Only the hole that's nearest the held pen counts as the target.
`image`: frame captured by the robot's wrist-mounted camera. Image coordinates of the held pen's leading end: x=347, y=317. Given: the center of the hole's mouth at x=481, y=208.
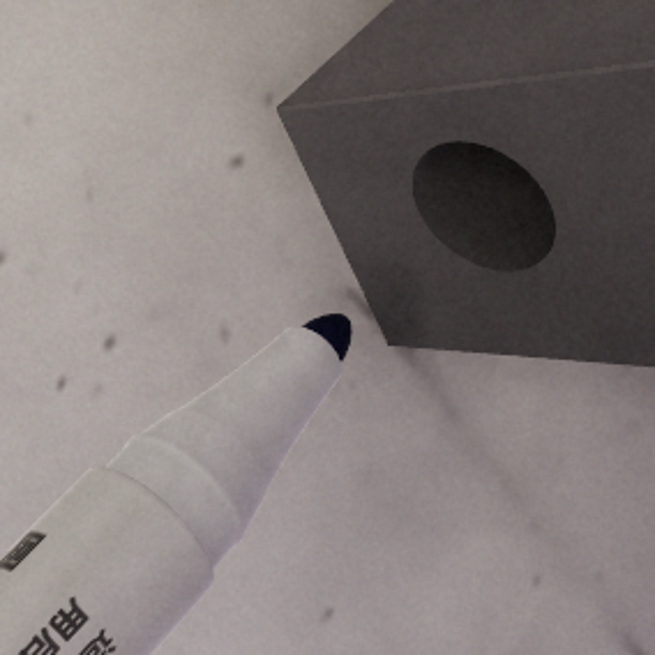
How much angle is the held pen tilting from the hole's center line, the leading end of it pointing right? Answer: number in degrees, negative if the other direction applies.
0.3
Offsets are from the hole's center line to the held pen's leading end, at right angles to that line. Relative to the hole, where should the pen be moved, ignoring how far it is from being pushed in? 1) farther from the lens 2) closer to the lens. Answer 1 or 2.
1
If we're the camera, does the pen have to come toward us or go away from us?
away from us
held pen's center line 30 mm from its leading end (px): x=123, y=555
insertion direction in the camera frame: [0.66, -0.62, 0.43]
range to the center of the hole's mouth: 13.0 cm
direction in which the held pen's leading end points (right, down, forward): [0.66, -0.62, 0.42]
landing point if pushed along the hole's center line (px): x=487, y=165
